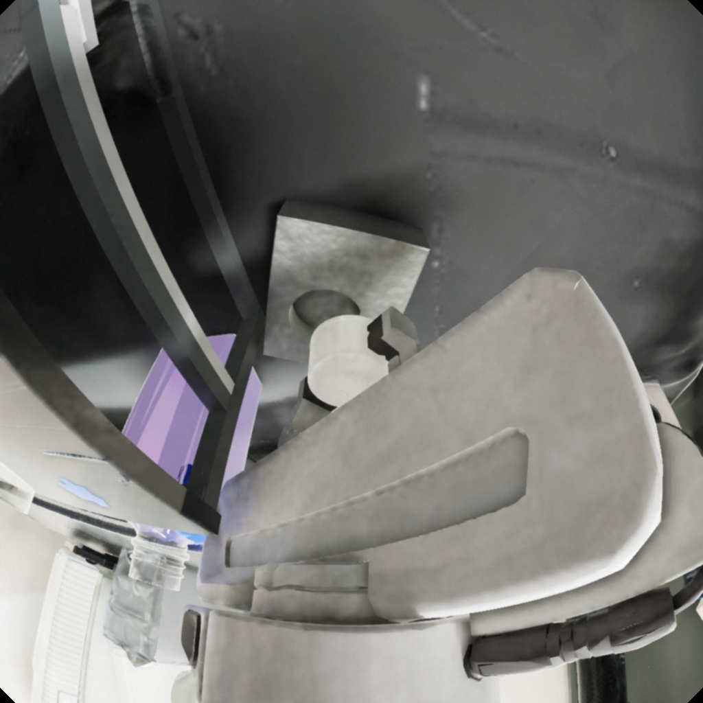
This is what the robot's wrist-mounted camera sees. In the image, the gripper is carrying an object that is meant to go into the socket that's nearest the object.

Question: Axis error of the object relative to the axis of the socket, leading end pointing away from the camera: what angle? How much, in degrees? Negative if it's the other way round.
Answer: 0
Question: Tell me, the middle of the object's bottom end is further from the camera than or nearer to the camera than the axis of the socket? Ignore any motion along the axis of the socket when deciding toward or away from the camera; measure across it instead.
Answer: nearer
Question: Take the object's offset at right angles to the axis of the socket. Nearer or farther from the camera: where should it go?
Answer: farther
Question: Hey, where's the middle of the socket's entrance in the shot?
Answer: [325, 319]
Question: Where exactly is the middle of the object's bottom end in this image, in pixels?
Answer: [350, 345]
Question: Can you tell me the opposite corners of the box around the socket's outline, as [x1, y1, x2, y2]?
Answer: [288, 289, 361, 346]
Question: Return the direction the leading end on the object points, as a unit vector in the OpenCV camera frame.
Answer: [0.01, -0.70, 0.71]
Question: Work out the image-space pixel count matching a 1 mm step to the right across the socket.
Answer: 1.6
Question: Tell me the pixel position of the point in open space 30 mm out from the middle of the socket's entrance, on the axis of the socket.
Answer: [320, 354]
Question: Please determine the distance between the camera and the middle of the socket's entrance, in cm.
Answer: 20.5 cm
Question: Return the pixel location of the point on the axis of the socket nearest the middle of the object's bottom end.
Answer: [320, 361]
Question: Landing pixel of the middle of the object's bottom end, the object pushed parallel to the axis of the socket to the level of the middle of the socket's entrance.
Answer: [351, 304]
